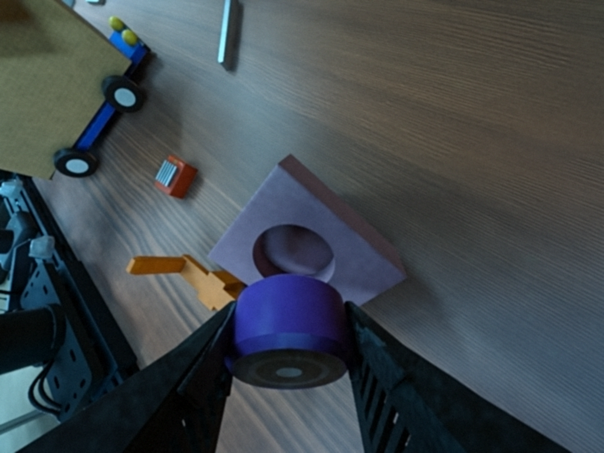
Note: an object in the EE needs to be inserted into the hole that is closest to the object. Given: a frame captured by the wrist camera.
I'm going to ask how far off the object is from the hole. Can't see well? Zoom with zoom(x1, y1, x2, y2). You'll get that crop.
zoom(250, 180, 460, 390)
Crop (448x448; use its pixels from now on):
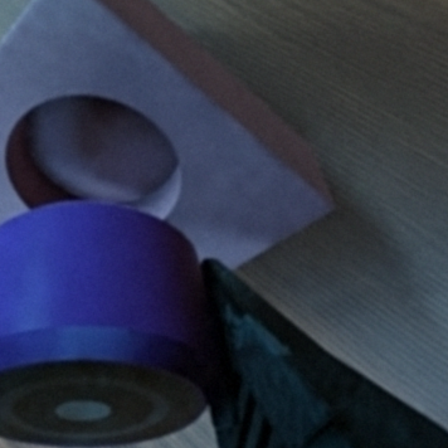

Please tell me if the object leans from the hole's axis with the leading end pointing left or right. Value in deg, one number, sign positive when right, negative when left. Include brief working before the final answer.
Leading end at (87, 261)
20 mm back along its center line: (84, 364)
If it were straight, that would be at (62, 352)
The difference has a component of 24.8 px right
At about 5.77 px/mm, that's 24.8 / 5.77 = 4.3 mm
Its back end leans asin(4.3 / 20) = 12° that way, so its leading end points left
Final answer: -12

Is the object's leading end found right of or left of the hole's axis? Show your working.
Leading end at (87, 261), hole at (90, 173)
Gap along the axis ≈ 28.8 mm
Pushed straight in, it lands at (110, 176)
Its miss has a component of 19.7 px right
Scale that way ≈ 3.74 px/mm
Offset = 19.7 / 3.74 = 5.3 mm
Final answer: right

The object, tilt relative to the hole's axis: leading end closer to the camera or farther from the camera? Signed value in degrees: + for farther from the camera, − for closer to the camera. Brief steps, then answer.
If it were straight, the object would be seen about 50° from end-on
It's seen about 58° from end-on
Its back end leans 58 - 50 = 8° farther from the camera, so its leading end points closer to the camera
Final answer: -8
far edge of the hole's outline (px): (73, 235)
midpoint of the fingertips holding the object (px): (86, 289)
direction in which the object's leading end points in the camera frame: [-0.02, -0.62, 0.78]
